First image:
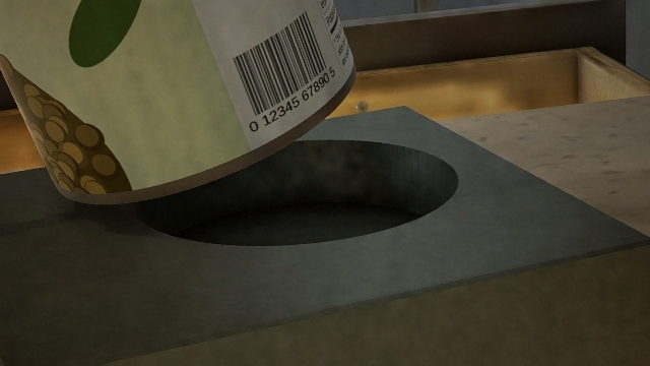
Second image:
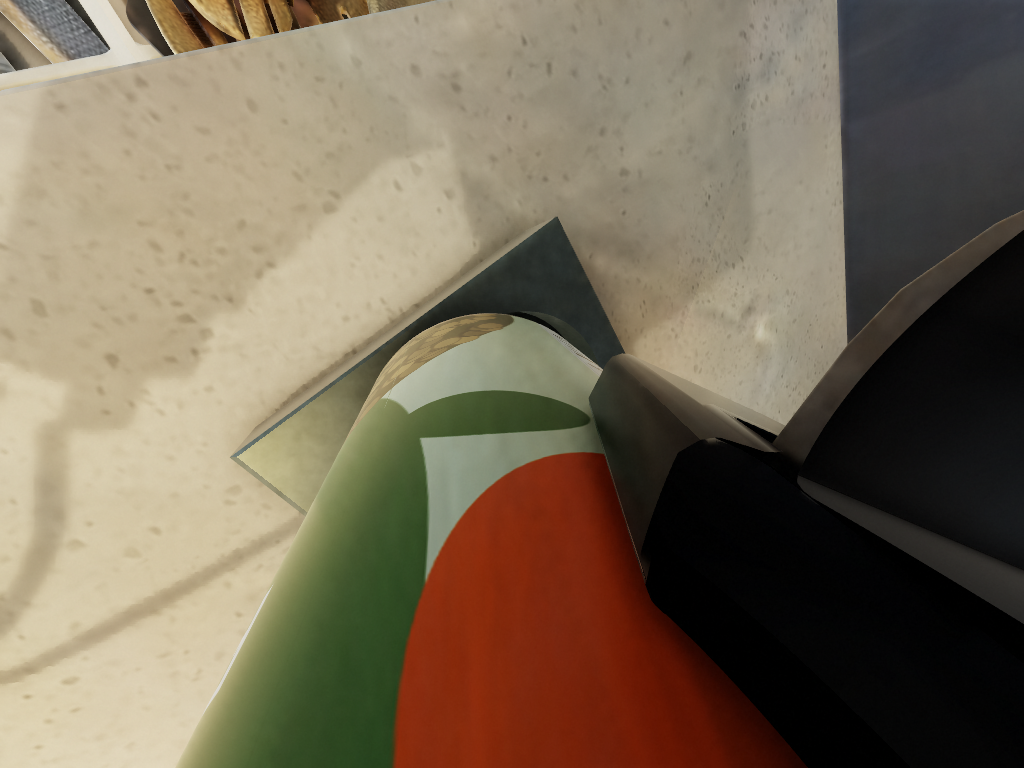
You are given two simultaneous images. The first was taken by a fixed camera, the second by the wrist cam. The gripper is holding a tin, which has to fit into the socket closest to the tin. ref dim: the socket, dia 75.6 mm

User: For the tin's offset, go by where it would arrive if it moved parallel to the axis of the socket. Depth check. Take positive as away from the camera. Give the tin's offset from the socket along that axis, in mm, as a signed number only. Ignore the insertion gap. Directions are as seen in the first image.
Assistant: +7.3
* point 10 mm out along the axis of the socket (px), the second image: [536, 416]
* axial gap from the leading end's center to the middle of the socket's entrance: 15.3 mm
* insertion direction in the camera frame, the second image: [-0.40, -0.20, 0.89]
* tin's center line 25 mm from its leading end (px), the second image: [498, 472]
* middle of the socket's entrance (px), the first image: [295, 187]
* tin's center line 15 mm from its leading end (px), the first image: [181, 64]
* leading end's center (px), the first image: [205, 122]
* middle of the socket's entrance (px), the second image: [524, 409]
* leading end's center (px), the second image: [488, 426]

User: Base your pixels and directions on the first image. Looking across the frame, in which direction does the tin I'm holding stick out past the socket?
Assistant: To the left.

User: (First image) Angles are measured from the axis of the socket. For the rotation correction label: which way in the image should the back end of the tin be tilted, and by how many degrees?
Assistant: Right, 16°

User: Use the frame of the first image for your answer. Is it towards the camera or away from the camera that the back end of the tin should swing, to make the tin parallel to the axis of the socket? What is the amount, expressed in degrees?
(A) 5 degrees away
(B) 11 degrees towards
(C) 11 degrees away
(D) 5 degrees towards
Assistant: A

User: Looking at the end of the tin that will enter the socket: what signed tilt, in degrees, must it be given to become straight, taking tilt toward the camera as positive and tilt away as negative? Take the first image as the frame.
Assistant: 5°
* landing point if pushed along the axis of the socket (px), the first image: [211, 184]
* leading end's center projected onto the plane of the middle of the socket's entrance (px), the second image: [474, 413]

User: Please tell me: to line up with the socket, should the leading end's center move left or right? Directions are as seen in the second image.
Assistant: right

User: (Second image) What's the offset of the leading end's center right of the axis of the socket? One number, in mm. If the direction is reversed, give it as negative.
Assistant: -20.7

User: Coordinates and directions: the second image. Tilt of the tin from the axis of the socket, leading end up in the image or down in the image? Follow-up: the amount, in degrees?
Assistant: 9 degrees up

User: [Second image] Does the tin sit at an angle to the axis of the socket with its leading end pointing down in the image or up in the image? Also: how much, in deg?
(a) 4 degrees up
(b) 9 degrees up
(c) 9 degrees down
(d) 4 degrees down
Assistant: b
